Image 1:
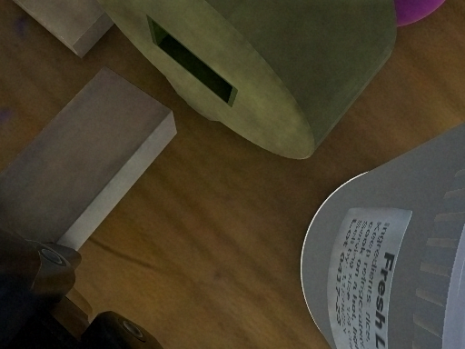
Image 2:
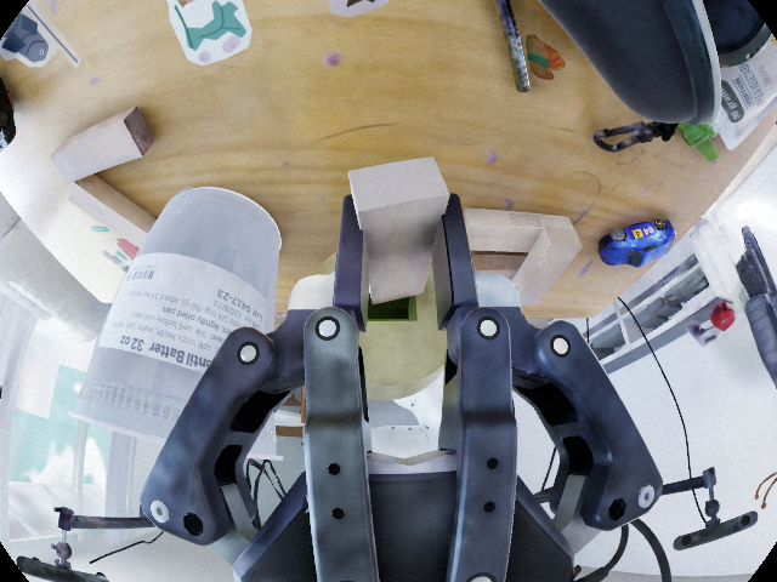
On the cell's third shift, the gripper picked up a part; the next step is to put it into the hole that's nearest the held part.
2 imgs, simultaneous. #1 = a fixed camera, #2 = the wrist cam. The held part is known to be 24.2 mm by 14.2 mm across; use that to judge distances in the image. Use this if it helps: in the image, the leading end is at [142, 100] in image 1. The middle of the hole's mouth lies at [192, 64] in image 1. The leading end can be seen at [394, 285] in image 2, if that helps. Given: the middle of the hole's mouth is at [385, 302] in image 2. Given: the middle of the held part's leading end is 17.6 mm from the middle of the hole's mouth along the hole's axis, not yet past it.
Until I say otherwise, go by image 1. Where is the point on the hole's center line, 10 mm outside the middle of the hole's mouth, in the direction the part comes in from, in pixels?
[170, 89]
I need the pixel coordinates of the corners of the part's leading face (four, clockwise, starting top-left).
[104, 64], [172, 109], [177, 132], [116, 91]
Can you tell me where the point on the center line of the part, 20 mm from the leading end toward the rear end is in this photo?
[96, 151]
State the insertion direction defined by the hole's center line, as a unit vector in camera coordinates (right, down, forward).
[0.63, -0.77, 0.12]
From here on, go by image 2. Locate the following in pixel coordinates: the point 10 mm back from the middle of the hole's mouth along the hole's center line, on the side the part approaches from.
[385, 293]
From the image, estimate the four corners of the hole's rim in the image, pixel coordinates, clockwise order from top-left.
[358, 287], [411, 287], [413, 318], [357, 319]
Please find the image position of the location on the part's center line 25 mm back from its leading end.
[395, 263]
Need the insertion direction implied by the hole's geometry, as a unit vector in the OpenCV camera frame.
[-0.02, 0.51, 0.86]
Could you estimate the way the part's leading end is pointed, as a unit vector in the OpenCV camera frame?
[0.00, 0.34, 0.94]
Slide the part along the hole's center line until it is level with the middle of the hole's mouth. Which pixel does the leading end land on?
[393, 303]
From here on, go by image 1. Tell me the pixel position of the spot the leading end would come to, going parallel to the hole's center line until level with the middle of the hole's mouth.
[181, 55]
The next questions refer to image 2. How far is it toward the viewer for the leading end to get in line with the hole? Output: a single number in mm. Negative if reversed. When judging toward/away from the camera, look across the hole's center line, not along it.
-0.1
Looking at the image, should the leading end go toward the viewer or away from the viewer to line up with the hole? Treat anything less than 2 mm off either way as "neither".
neither
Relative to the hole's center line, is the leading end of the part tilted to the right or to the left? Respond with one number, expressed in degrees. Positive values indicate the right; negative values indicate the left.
1
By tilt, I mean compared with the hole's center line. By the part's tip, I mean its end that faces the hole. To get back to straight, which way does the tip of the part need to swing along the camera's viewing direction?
Toward the camera
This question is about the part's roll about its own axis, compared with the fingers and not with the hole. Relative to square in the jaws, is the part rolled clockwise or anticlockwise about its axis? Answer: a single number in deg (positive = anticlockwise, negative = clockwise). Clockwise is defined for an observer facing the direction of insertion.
13
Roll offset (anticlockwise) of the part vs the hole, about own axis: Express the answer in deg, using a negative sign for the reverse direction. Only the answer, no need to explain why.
12
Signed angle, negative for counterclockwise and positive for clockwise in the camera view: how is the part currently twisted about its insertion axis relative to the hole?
-12°
